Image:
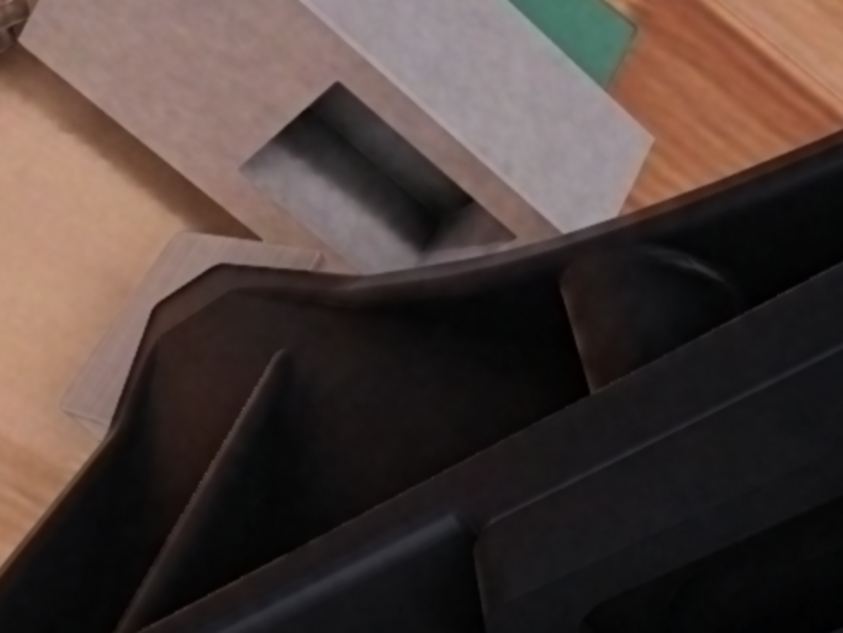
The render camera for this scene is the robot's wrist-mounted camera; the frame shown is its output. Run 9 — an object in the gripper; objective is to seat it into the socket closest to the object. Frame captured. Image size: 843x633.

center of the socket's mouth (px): [369, 201]
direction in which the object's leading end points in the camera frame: [0.50, -0.82, 0.29]
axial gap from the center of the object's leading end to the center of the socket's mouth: 21 mm
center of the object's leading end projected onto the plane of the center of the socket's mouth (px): [375, 196]
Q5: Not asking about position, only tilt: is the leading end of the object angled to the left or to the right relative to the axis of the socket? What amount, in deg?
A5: 0 degrees
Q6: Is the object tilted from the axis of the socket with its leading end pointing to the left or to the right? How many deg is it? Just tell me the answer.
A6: 0 degrees
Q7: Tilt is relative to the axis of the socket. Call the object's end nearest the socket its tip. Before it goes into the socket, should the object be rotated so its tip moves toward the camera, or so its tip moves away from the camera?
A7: It should be rotated so its tip moves away from the camera.
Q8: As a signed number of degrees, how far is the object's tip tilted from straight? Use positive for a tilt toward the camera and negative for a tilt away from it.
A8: +9°
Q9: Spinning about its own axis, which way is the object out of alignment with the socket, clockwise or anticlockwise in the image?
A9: It's out clockwise.
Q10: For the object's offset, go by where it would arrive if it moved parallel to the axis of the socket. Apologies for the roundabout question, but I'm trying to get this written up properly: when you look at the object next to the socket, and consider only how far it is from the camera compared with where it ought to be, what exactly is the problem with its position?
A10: It's too close to the camera
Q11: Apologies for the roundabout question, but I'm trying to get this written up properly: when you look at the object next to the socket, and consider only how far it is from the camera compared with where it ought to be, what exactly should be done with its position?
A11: Move it farther from the camera
